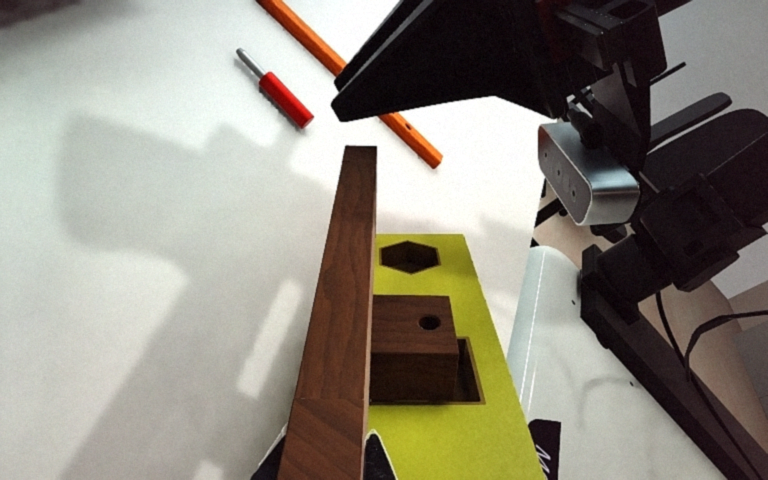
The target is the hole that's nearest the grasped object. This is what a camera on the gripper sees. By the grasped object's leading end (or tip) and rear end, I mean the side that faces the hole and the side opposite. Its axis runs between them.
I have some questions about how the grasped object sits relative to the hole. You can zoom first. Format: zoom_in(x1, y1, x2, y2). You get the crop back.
zoom_in(250, 180, 520, 450)
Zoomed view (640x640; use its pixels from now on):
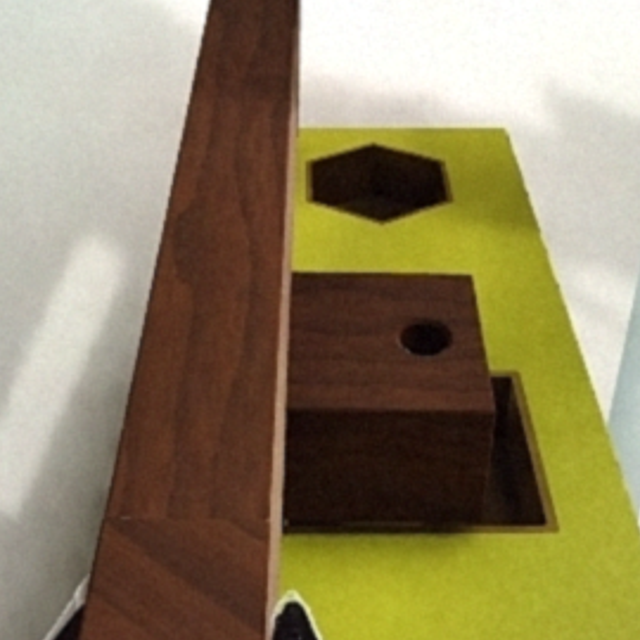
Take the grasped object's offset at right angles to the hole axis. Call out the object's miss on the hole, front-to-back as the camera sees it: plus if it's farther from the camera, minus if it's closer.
-3.7 mm
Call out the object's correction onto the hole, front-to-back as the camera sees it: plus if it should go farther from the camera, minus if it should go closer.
+3.7 mm
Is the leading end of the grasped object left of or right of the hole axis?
Left
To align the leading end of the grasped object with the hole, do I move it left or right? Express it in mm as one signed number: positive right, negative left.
7.0
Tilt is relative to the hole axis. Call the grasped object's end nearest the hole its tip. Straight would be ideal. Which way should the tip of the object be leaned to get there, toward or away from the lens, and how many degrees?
Toward the lens, 3.3°
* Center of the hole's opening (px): [407, 445]
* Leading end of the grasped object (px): [358, 444]
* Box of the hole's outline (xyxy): [285, 376, 547, 526]
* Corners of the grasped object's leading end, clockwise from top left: [251, 374], [461, 377], [482, 524], [239, 520]
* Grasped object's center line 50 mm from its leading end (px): [372, 142]
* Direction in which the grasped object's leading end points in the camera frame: [-0.02, 0.86, 0.52]
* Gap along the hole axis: 3.0 mm
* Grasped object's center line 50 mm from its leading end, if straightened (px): [367, 130]
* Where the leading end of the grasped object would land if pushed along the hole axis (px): [358, 460]
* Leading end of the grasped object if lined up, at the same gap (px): [408, 429]
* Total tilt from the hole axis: 3.4°
